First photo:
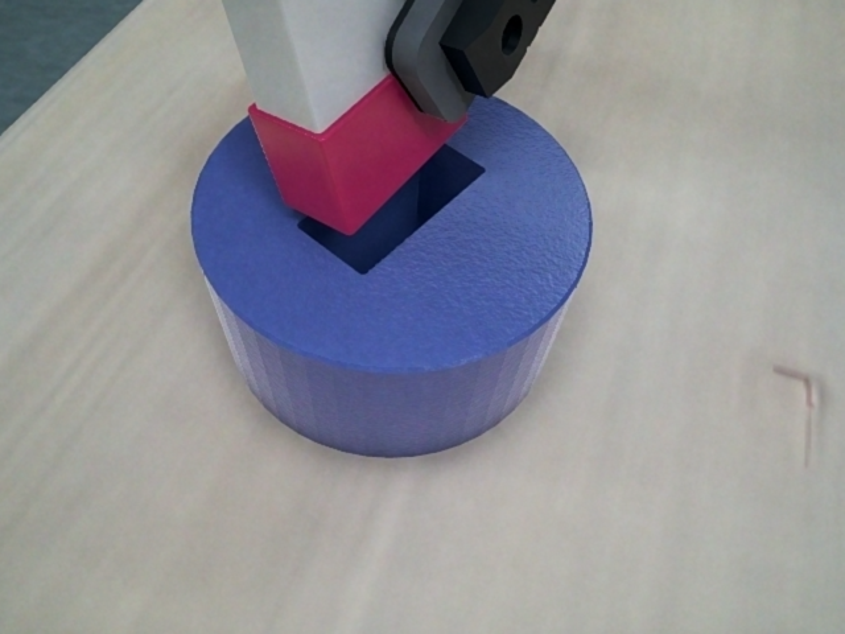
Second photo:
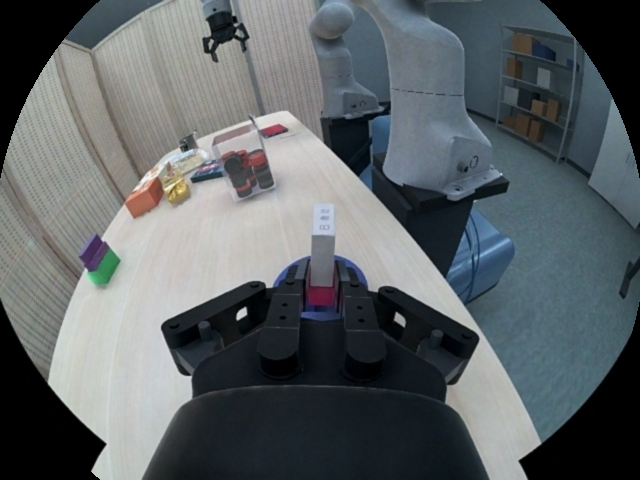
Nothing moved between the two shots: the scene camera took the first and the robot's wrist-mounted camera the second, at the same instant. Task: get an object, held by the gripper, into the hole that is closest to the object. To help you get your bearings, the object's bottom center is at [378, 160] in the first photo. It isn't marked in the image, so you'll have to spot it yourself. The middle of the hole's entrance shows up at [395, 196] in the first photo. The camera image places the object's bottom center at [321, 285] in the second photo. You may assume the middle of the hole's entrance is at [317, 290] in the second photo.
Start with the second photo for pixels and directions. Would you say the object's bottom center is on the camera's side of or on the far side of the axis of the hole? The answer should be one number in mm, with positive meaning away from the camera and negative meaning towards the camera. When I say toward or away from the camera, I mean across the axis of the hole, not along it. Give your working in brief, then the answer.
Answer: The second photo: bottom at [321, 285], hole at [317, 290]
The first photo: bottom at [378, 160], hole at [395, 196]
Let g be the gap along the axis, d the offset away from the second photo's camera, and s the offset to the right in the second photo
s ≈ 4.2 mm
In the second photo it looks 3.4 mm out along the axis: 0.56 g + 0.83 d - 0.02 s = 3.4
In the first photo it looks 7.0 mm out along the axis: 0.69 g - 0.67 d + 0.27 s = 7.0
Solving: g = 7.6 mm, d = -0.9 mm
So: -0.9

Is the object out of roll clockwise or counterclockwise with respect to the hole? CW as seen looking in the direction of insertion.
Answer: counterclockwise

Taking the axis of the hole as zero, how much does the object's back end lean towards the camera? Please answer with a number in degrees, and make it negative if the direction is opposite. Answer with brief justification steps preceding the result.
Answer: Bottom at [321, 285]
50 mm back along its center line: [323, 236]
If it were straight, that would be at [309, 240]
The difference has a component of 1.0 px away from the camera
At about 1.07 px/mm, that's 1.0 / 1.07 = 0.9 mm
Its back end leans asin(0.9 / 50) = 1° that way, so its bottom points towards the camera
So: -1

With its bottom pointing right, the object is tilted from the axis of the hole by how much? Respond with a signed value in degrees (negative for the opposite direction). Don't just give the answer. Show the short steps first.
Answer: Bottom at [321, 285]
50 mm back along its center line: [323, 236]
If it were straight, that would be at [309, 240]
The difference has a component of 14.5 px right
At about 1.57 px/mm, that's 14.5 / 1.57 = 9.2 mm
Its back end leans asin(9.2 / 50) = 11° that way, so its bottom points left
So: -11
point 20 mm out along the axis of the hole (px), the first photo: [397, 120]
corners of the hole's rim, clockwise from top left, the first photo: [294, 225], [422, 129], [487, 169], [363, 276]
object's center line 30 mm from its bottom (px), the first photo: [346, 18]
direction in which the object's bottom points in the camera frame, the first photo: [0.12, 0.59, 0.80]
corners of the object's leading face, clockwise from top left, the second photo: [311, 267], [332, 267], [332, 305], [308, 305]
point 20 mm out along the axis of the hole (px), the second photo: [313, 276]
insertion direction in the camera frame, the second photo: [0.16, 0.71, 0.69]
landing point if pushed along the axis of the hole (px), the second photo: [322, 290]
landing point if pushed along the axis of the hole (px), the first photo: [378, 187]

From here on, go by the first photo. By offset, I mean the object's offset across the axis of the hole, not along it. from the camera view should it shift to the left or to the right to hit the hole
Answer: to the right

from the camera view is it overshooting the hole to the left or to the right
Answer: to the left

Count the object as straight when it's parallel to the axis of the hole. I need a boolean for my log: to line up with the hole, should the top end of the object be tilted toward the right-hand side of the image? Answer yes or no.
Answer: yes
